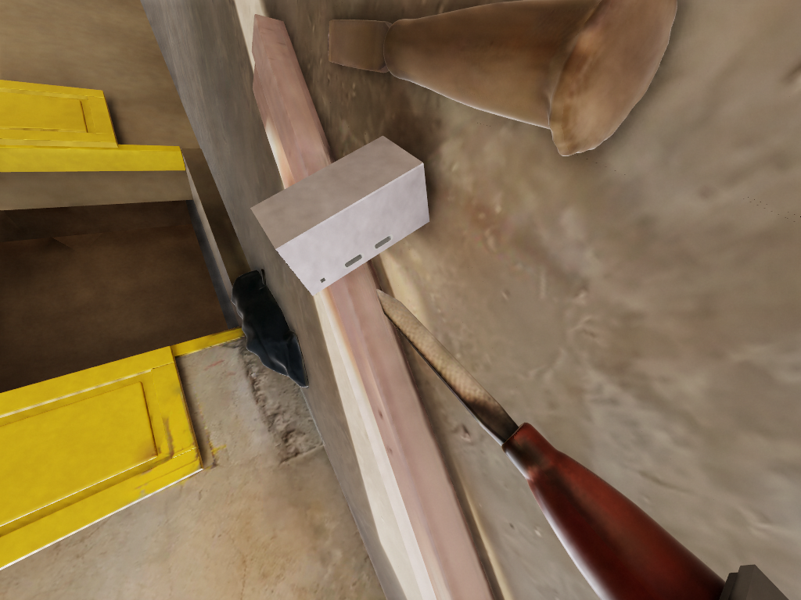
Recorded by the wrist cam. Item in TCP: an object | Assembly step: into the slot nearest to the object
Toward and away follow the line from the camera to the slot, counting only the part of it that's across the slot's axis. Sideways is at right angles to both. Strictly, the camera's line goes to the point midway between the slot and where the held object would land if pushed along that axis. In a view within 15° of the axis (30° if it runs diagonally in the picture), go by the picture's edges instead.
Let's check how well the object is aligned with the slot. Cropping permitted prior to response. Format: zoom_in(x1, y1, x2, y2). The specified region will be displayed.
zoom_in(320, 220, 460, 360)
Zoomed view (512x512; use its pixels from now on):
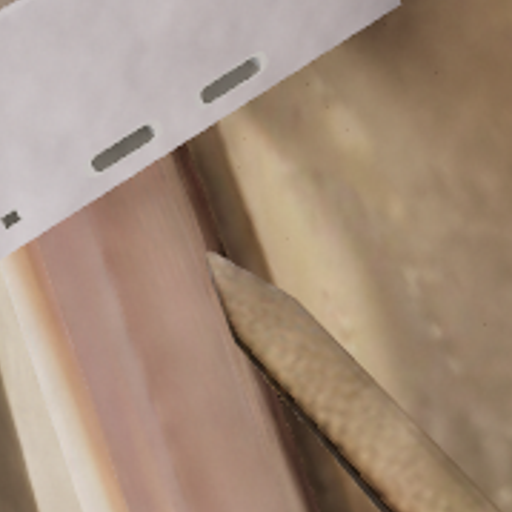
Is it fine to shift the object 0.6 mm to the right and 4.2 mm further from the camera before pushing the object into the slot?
Not yet. Tilt the object's tail end 3° to the left and 3° nearer to the camera, pivoting on its leading end. Twist it 14° anticlockwise, as seen from its tail end. Then make that move, and slide it straight in.
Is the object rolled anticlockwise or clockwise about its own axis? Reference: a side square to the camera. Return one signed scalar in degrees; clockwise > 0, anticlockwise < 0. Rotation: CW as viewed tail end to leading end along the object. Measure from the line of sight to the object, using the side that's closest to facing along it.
25
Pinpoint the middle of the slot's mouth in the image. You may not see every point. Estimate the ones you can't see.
[123, 148]
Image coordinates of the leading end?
[207, 256]
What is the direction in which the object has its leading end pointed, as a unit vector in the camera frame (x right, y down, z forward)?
[-0.61, -0.64, 0.46]
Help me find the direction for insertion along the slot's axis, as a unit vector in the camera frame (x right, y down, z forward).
[-0.56, -0.65, 0.51]
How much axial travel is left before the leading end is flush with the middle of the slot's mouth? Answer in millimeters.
29.8 mm
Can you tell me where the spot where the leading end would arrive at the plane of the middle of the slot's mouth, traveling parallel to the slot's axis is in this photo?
[109, 136]
